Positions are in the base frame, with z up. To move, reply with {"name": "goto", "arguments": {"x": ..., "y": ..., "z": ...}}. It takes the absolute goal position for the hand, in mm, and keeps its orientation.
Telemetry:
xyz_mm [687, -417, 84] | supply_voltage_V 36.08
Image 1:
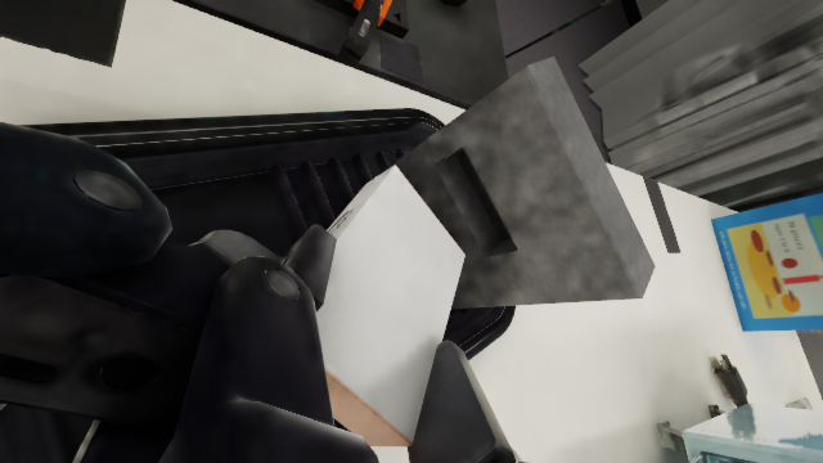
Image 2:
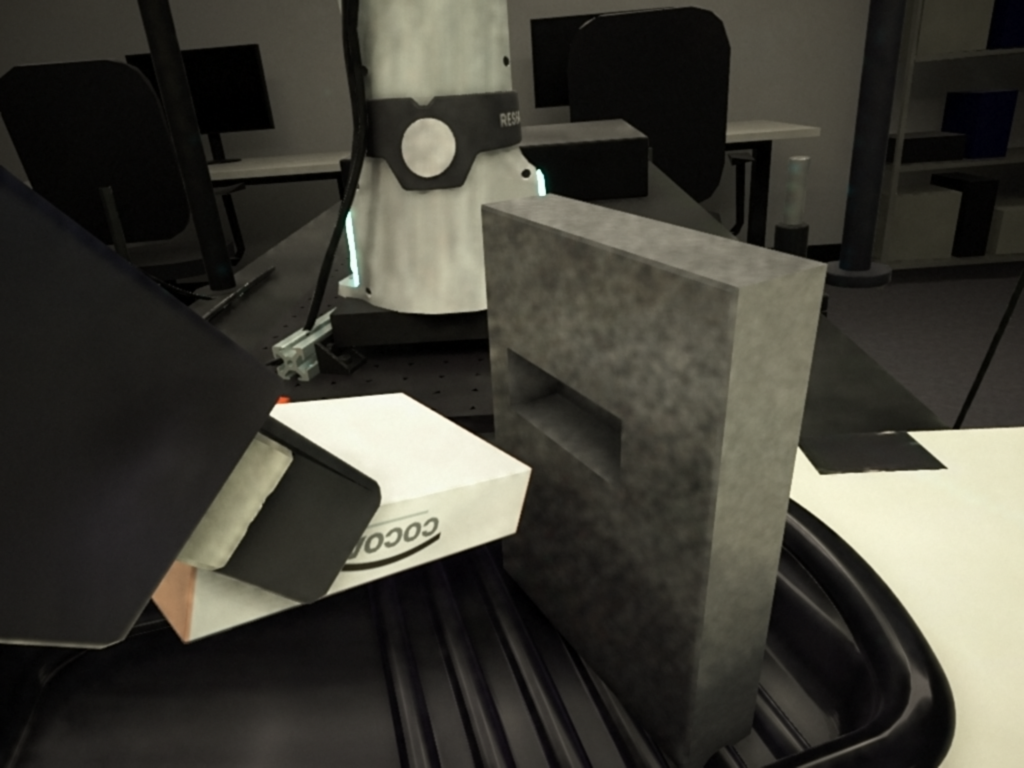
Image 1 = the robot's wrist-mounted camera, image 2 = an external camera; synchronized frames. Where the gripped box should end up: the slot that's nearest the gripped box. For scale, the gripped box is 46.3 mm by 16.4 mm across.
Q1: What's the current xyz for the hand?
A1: [687, -417, 84]
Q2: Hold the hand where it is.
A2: {"name": "goto", "arguments": {"x": 687, "y": -417, "z": 84}}
